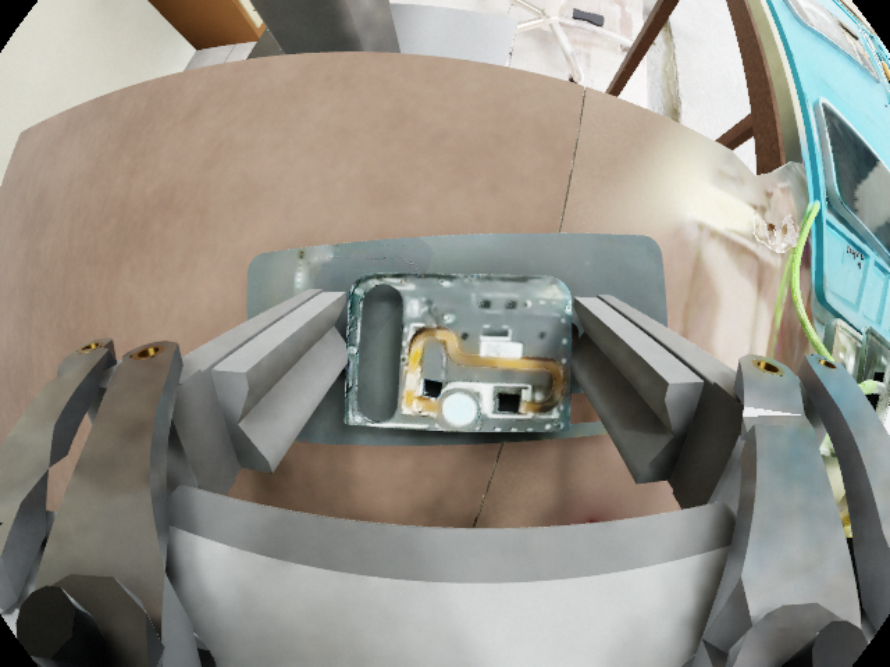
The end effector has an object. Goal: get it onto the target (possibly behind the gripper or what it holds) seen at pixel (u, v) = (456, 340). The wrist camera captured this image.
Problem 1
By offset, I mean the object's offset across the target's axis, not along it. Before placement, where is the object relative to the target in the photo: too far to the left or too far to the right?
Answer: It's too far to the right.
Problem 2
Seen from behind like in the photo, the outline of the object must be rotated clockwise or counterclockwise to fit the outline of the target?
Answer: counterclockwise
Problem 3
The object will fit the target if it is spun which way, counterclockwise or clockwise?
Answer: counterclockwise
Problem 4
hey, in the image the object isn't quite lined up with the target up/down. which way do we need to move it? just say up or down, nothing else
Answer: up
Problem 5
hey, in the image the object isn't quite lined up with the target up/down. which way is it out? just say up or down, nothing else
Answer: down
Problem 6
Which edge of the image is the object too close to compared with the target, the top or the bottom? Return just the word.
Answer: bottom
